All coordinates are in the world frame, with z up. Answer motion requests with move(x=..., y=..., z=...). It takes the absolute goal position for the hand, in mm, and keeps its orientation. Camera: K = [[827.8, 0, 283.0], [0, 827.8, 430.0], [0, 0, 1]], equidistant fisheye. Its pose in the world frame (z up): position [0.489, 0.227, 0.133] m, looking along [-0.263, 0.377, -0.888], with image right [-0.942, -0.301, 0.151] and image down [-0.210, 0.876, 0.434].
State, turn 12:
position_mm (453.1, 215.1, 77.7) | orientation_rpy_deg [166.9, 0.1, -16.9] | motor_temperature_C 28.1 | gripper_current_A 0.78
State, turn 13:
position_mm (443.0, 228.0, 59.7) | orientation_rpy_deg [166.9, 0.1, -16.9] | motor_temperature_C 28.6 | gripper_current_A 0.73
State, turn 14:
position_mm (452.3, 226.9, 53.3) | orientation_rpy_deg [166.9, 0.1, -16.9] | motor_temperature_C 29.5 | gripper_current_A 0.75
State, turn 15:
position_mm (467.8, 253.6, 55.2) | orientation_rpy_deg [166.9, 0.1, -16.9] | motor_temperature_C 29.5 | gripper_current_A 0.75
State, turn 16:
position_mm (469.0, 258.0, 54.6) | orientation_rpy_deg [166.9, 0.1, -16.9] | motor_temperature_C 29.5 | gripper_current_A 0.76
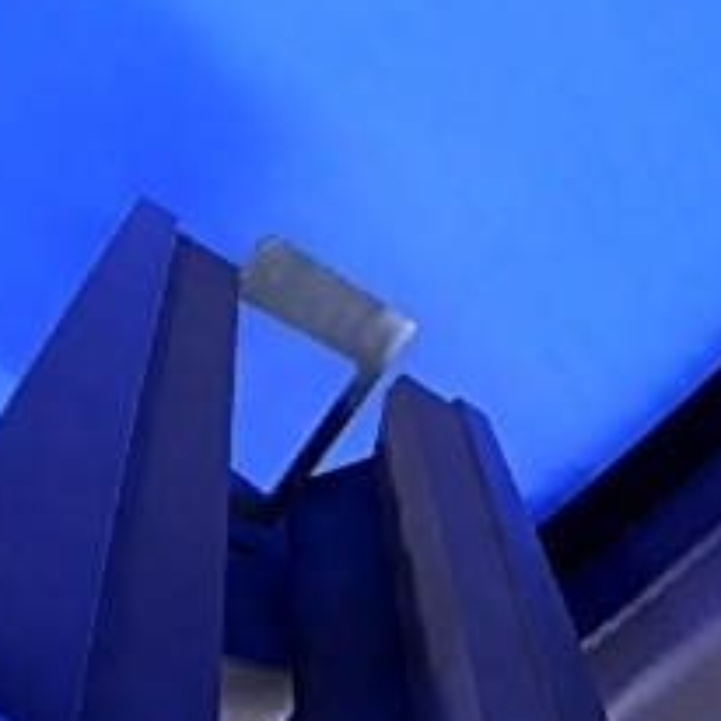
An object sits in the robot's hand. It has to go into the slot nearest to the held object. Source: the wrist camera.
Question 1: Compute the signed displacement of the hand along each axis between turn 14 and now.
(16.7, 31.1, 1.3)
